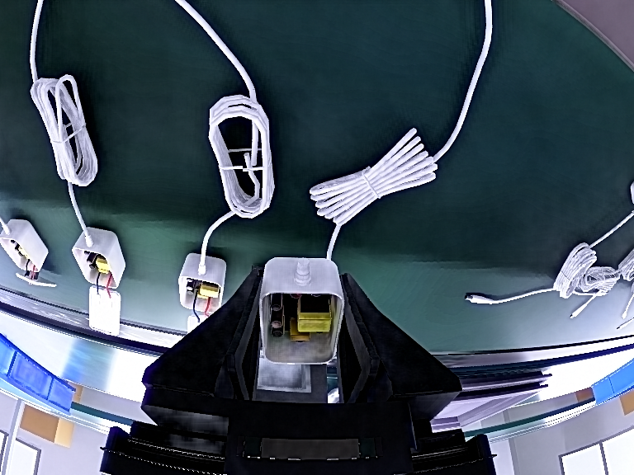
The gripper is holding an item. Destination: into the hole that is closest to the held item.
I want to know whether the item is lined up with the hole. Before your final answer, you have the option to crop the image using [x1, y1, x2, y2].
[180, 200, 430, 450]
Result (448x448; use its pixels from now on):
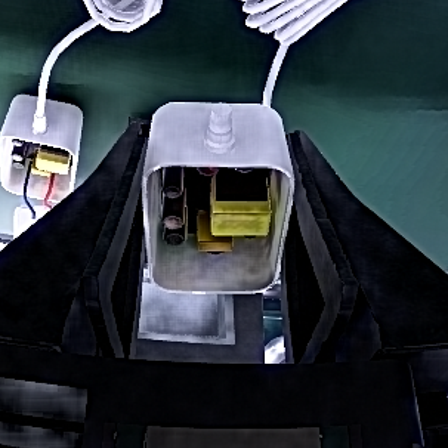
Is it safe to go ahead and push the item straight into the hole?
No. Tilt the item's rear end 12° right and 11° toward the camera, pivoting on its leading end. Shift the item 5 mm left and 4 mm away from the camera. Then slide it straight in.
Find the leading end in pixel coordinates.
(212, 260)
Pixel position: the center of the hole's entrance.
(178, 303)
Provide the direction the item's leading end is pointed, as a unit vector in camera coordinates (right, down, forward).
[-0.07, 0.84, 0.53]
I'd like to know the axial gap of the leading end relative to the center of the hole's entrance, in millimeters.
53 mm
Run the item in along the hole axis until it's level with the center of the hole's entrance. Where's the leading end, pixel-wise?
(186, 316)
